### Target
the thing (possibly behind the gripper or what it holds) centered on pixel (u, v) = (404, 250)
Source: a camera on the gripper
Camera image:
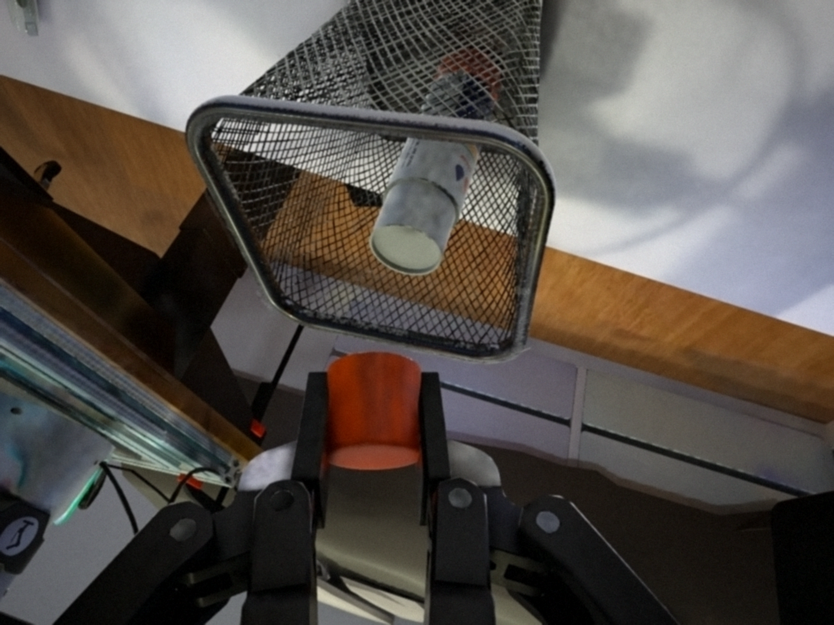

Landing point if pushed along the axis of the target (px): (410, 272)
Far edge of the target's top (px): (397, 271)
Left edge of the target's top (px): (369, 237)
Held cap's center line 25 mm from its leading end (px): (373, 457)
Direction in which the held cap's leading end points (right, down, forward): [-0.03, -0.86, 0.51]
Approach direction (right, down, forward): [0.26, -0.80, 0.54]
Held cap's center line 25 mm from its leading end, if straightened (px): (345, 452)
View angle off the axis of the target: 51.5°

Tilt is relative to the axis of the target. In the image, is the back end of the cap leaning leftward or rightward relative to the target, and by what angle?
Rightward, 17.4°

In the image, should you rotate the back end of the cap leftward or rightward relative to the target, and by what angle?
Leftward, 17.4°
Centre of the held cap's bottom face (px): (374, 372)
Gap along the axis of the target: 0.0385 m
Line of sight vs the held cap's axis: 65.9°

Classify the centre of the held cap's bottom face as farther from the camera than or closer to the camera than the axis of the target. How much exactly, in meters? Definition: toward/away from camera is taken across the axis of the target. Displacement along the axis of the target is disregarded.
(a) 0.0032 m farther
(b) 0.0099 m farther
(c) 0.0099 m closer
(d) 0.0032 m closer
b

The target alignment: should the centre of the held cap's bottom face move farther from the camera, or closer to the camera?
Closer
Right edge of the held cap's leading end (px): (419, 374)
